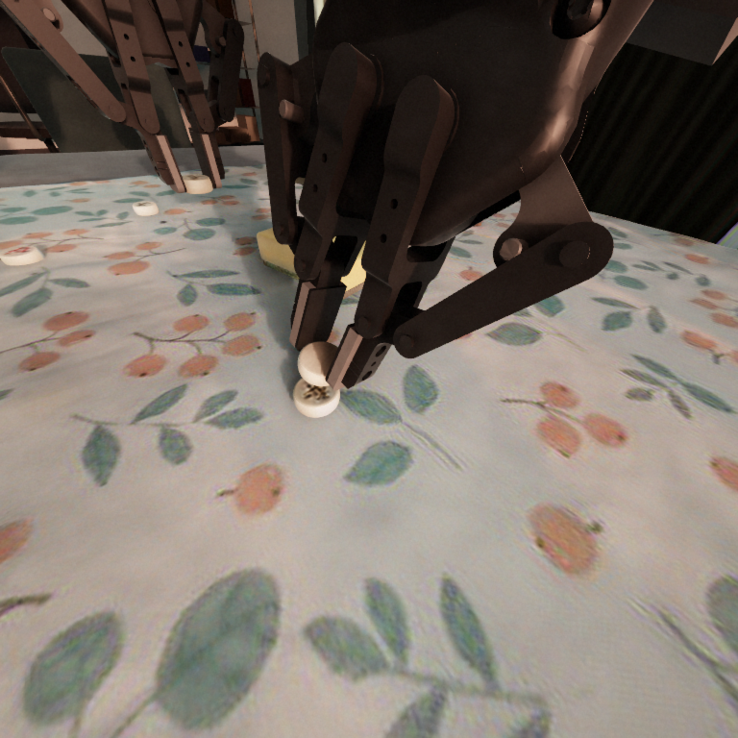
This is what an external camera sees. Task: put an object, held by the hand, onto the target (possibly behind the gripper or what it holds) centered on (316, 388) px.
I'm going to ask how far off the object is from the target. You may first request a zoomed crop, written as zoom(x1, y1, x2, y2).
zoom(270, 320, 390, 440)
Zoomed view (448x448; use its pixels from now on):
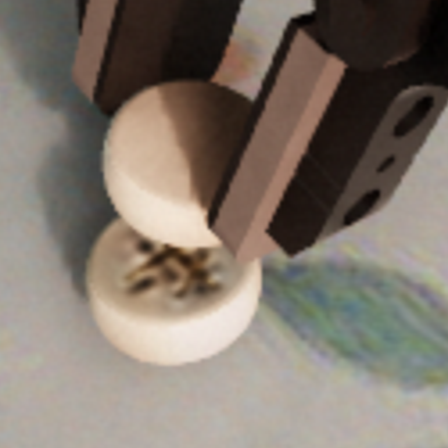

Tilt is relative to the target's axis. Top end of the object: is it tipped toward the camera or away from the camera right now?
toward

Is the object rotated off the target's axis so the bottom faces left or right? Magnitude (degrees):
Left, 9°

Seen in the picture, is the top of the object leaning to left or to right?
right

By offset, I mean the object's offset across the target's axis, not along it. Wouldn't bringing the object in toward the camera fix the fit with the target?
Yes

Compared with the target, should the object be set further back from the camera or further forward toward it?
Further forward

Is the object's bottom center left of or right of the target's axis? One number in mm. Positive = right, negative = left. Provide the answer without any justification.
3.8

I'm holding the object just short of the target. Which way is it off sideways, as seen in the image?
Right.
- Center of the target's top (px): (171, 256)
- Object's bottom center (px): (190, 183)
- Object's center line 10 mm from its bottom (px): (197, 139)
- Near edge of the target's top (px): (178, 325)
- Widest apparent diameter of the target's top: 172 px
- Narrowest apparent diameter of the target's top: 129 px
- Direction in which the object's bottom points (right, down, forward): [-0.23, 0.61, 0.76]
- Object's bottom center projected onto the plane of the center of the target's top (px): (192, 201)
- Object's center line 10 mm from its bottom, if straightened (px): (184, 133)
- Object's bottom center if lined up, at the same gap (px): (169, 237)
